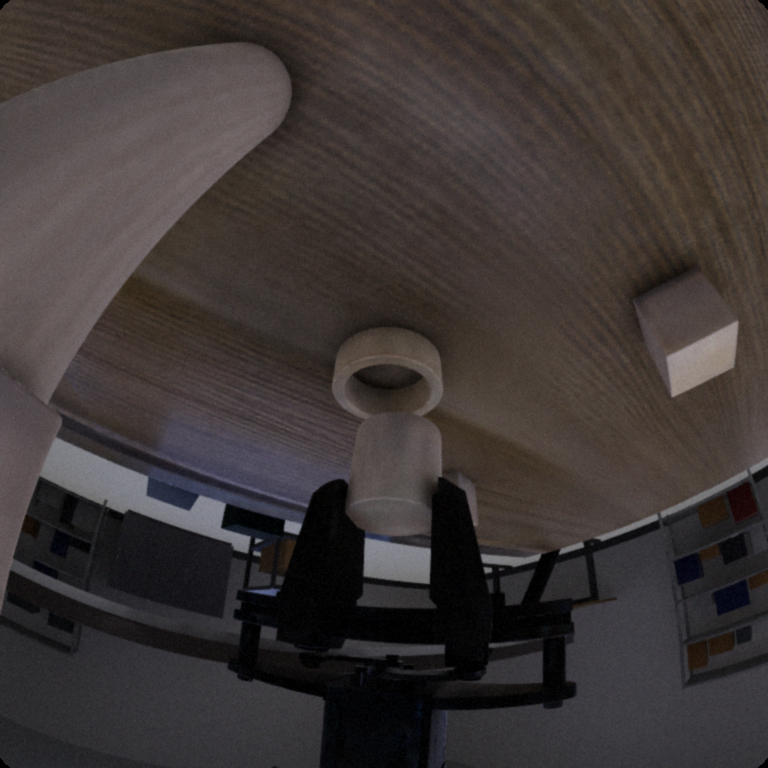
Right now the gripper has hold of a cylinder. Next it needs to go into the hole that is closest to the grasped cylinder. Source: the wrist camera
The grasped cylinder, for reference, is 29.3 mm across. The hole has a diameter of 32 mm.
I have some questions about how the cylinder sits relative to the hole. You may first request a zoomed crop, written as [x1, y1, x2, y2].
[270, 320, 540, 590]
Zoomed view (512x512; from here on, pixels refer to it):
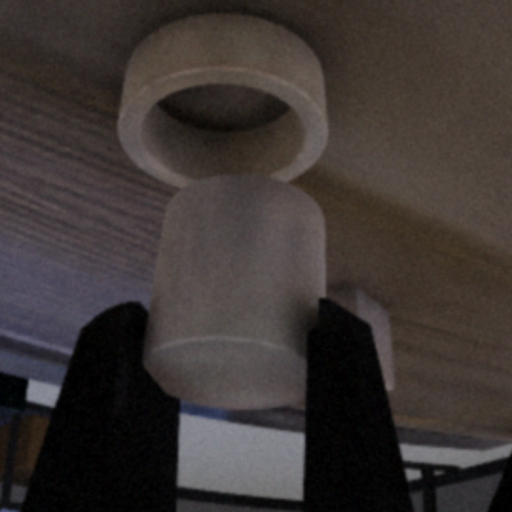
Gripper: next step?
Tilt the cylinder's back end 3° right and 6° to the far side, pivoting on its leading end. Shift the cylinder 5 mm left. Then slide it straight in.
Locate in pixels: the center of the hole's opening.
x=222, y=140
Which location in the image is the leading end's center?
x=244, y=223
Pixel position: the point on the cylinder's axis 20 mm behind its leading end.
x=237, y=320
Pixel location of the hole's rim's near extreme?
x=222, y=85
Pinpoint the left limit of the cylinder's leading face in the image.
x=165, y=218
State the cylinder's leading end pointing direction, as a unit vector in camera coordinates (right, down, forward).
[0.09, -0.72, 0.69]
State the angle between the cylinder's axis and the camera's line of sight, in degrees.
54
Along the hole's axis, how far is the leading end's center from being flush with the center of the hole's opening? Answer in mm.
19 mm
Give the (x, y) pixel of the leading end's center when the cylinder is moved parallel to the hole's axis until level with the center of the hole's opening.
x=245, y=140
